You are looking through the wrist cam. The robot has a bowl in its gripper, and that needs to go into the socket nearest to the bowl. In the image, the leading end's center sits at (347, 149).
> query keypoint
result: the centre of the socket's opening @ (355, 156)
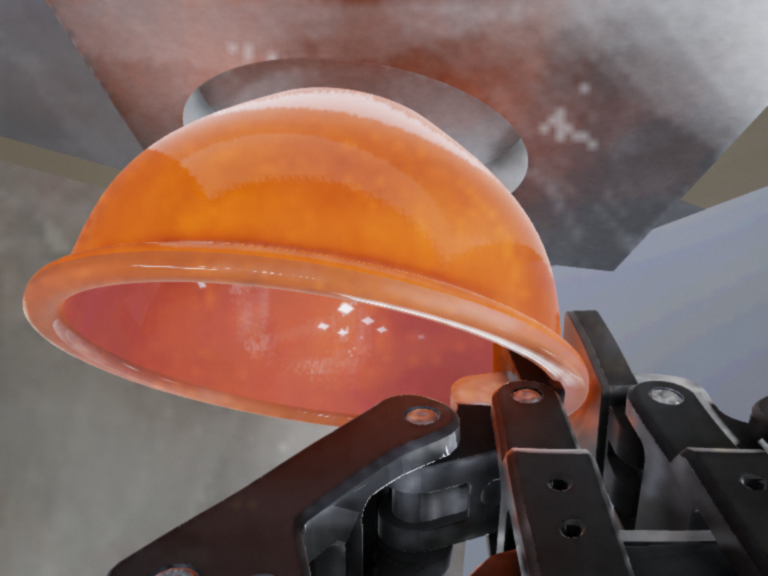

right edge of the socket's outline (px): (521, 182)
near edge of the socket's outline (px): (370, 62)
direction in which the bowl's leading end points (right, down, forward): [0.13, -0.93, 0.35]
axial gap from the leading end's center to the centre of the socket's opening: 1.9 mm
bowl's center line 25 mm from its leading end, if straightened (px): (332, 253)
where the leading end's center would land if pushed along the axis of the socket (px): (348, 141)
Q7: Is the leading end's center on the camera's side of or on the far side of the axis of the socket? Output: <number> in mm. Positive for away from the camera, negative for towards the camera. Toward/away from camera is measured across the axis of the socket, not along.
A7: -6.9
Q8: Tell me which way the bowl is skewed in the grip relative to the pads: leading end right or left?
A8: right
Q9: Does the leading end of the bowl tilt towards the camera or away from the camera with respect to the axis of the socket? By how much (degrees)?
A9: 4 deg away
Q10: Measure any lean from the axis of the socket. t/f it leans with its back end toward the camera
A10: true
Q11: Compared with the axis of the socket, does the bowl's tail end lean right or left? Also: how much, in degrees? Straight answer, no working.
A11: 1 deg left
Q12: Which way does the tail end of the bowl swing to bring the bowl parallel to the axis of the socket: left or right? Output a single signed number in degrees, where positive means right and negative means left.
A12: 1
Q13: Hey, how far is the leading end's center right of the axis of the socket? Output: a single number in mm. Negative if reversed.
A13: -2.1
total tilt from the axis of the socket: 4 deg
